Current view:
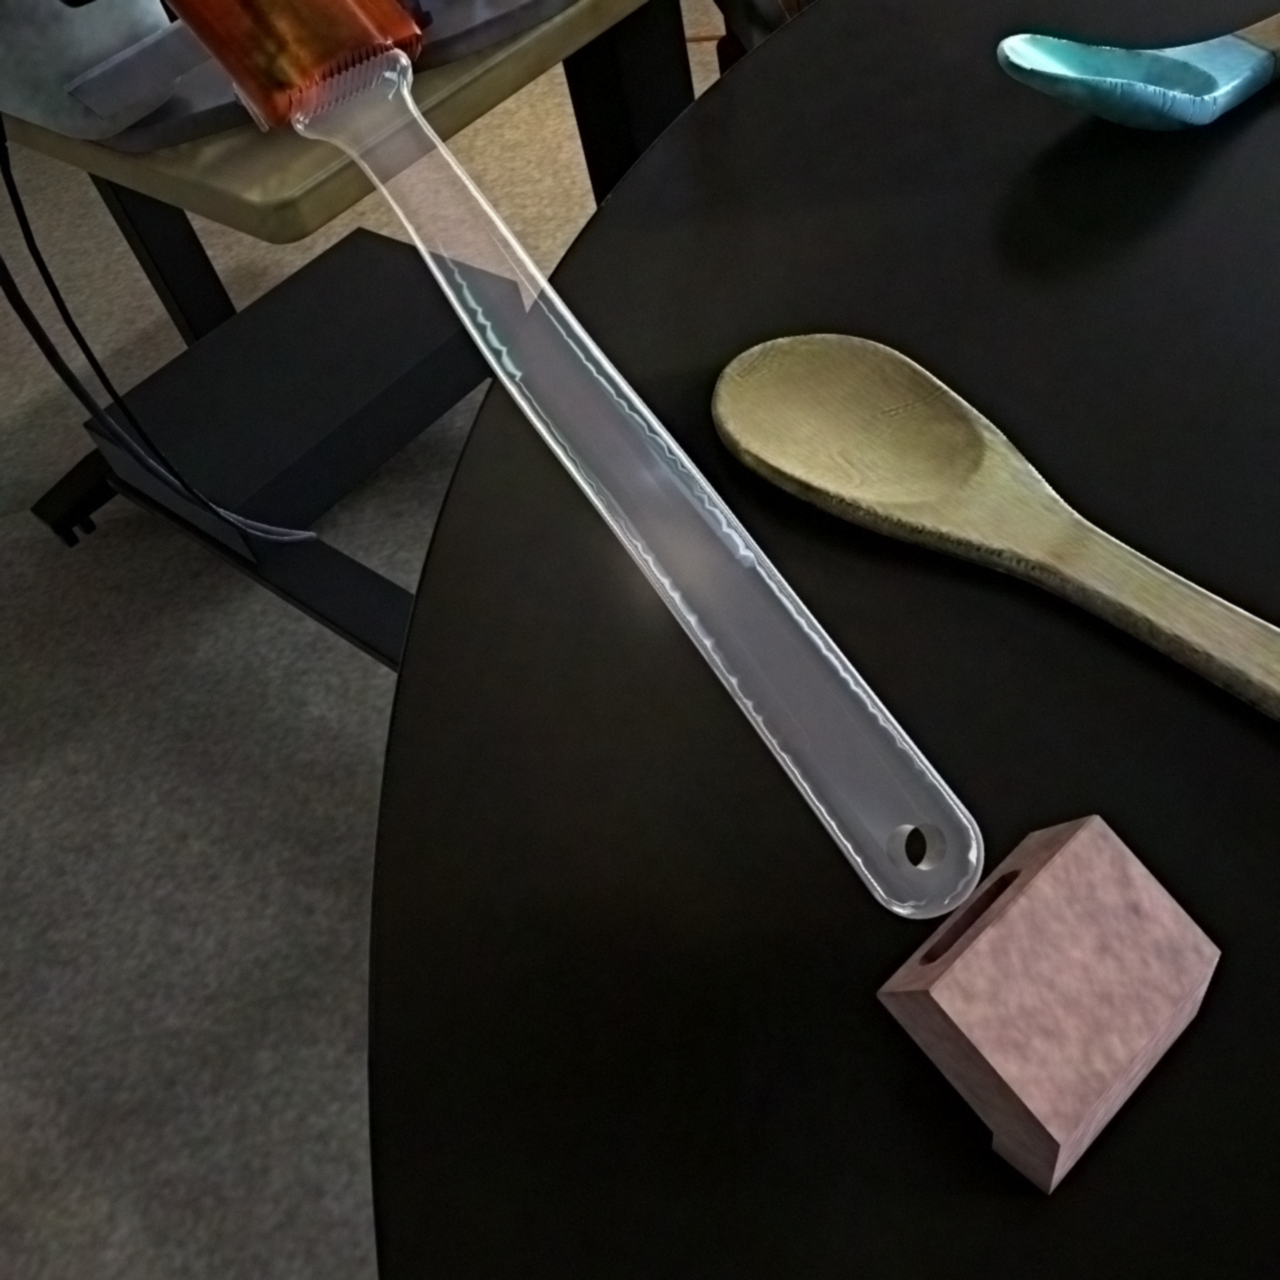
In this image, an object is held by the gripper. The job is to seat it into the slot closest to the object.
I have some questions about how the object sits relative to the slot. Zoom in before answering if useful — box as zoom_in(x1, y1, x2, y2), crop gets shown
zoom_in(550, 520, 1110, 1080)
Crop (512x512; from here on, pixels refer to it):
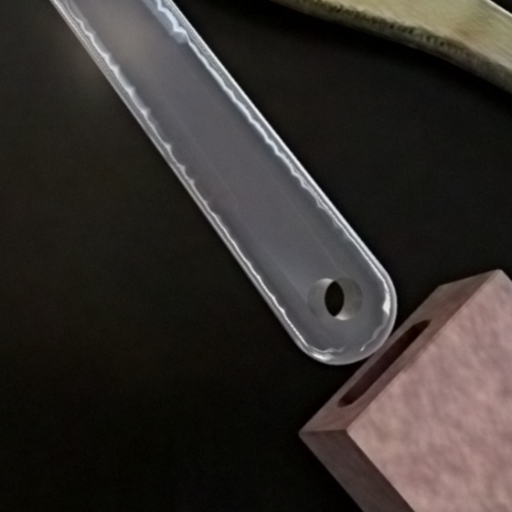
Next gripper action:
Tilt the object's back end 3.4° to the left and 7.8° further from the camera, pivoting on its leading end. Twist it 3.2° anticlockwise, as seen from its back end. Then slide it straight in.
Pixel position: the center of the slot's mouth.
(383,362)
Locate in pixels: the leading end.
(373,349)
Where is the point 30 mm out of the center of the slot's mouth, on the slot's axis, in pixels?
(275,238)
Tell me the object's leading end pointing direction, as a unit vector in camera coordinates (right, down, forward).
[0.61, 0.79, 0.04]
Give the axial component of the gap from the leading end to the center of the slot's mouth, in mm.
3
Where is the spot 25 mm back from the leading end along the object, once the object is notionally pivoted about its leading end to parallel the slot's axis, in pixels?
(283,246)
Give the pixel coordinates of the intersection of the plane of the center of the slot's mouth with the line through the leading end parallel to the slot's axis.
(384,362)
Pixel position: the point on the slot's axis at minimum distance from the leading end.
(373,350)
